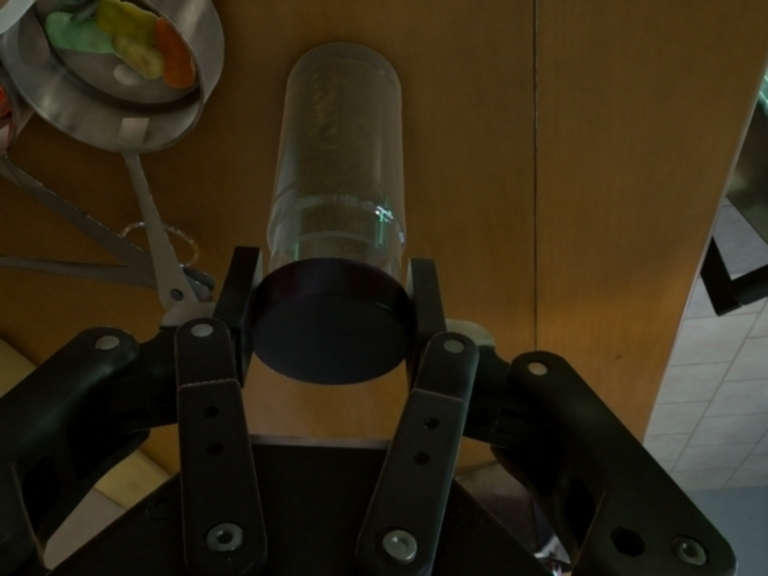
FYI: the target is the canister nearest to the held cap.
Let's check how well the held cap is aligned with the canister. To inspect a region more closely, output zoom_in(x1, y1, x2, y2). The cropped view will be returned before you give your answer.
zoom_in(180, 160, 460, 440)
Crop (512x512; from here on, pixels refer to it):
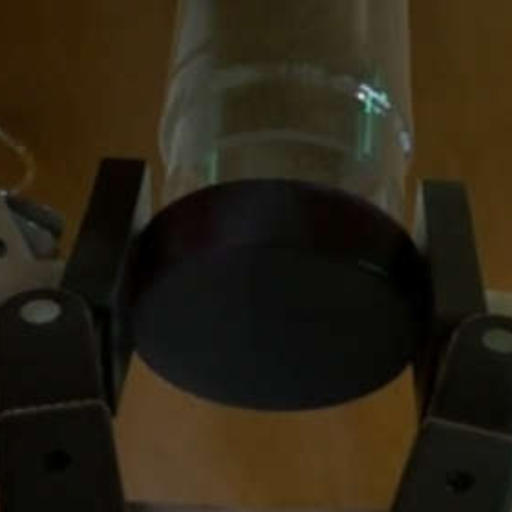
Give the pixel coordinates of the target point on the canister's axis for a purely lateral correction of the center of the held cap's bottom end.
(281, 270)
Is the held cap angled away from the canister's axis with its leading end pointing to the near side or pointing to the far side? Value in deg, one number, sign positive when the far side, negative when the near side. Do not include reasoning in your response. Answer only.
+3
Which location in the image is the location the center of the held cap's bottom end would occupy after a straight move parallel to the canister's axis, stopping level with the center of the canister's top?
(281, 212)
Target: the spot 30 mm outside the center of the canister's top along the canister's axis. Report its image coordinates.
(276, 375)
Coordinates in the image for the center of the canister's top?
(284, 210)
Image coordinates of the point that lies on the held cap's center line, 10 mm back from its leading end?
(275, 325)
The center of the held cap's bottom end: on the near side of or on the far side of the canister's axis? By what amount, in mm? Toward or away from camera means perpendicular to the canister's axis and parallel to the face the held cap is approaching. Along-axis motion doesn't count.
far side, 0.6 mm
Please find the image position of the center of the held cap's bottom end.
(278, 272)
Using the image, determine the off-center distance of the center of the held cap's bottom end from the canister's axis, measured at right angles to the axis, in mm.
0.7 mm
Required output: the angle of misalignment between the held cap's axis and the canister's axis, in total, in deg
3 deg
